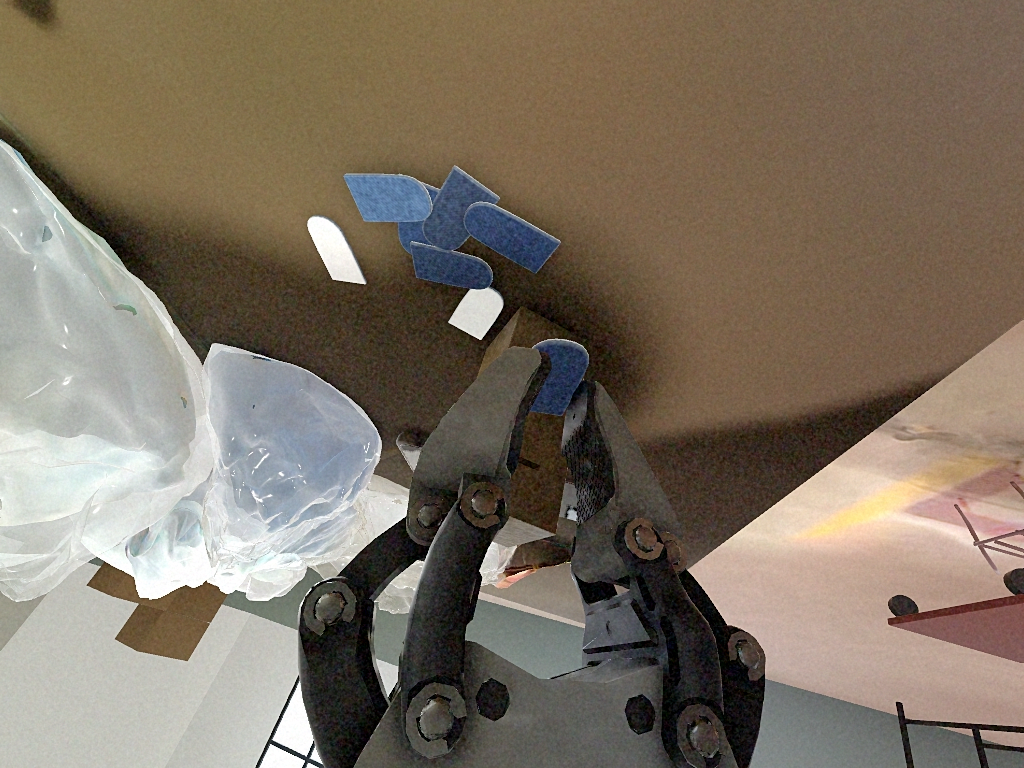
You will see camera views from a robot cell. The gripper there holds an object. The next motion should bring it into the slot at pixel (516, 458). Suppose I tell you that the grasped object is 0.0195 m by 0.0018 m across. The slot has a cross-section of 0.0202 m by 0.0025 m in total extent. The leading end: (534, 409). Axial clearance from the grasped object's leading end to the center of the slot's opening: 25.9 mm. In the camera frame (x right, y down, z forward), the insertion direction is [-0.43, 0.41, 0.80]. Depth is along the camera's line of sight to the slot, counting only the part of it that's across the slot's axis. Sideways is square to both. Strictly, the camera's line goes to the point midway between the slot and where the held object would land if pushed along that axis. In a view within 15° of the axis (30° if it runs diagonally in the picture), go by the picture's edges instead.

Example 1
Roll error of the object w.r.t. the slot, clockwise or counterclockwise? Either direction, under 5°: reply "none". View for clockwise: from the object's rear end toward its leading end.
counterclockwise
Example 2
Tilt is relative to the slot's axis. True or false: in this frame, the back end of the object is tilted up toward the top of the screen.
True
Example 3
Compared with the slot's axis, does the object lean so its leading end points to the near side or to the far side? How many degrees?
7° to the far side
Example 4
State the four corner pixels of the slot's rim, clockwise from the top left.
(494, 445), (540, 465), (538, 471), (492, 451)
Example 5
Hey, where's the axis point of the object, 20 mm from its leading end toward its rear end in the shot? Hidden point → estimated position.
(550, 376)
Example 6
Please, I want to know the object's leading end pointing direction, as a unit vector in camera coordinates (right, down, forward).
[-0.19, 0.55, 0.81]
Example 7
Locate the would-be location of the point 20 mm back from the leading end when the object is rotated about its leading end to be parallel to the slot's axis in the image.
(565, 385)
